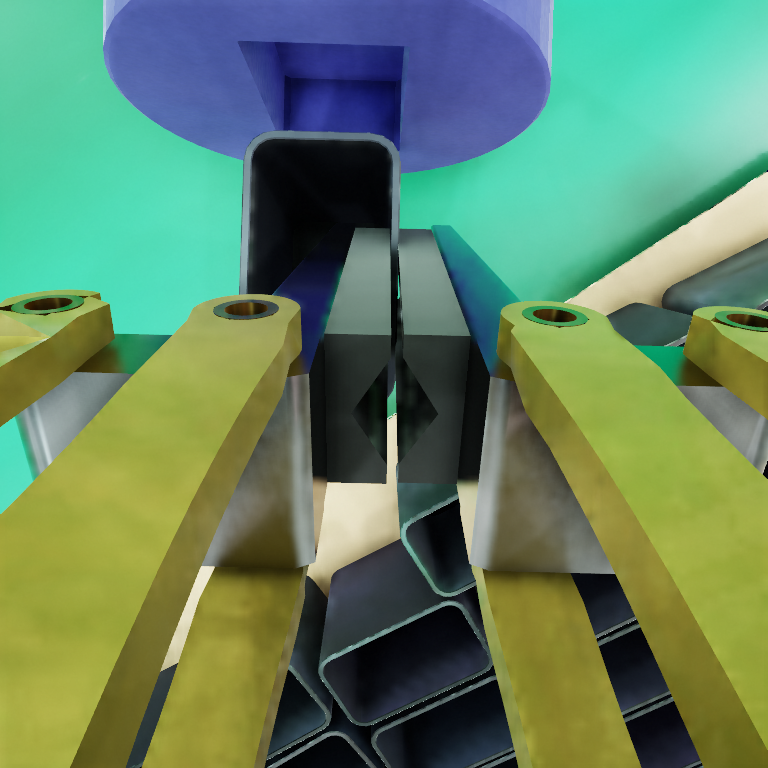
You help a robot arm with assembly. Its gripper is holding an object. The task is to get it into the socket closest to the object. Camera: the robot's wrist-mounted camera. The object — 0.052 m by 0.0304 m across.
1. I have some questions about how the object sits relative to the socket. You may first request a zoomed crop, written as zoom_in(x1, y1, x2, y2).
zoom_in(160, 0, 450, 290)
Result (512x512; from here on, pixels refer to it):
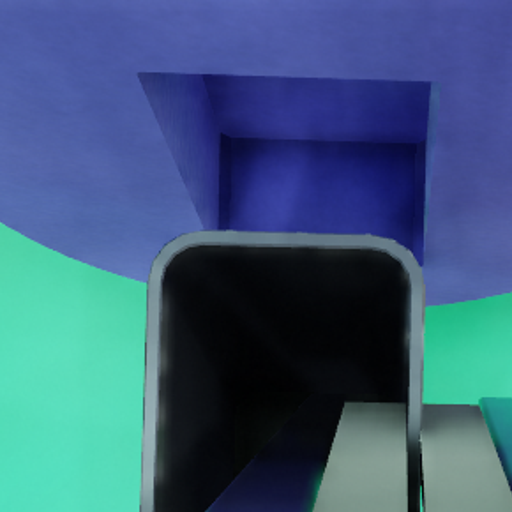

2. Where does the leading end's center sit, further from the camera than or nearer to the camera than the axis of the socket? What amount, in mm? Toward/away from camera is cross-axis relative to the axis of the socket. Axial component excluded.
0 mm

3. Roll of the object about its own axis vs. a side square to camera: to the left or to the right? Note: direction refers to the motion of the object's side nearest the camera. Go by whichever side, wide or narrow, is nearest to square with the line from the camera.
Left

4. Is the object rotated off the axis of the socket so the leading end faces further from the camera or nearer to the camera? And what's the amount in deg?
3.8° further

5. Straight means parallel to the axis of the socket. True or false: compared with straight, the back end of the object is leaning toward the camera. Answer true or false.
true
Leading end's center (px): [307, 322]
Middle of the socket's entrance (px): [308, 190]
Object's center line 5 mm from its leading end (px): [306, 358]
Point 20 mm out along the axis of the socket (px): [304, 341]
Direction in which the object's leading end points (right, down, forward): [0.02, -1.00, 0.03]
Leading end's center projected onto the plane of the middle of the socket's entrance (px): [310, 192]
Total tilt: 3.8°
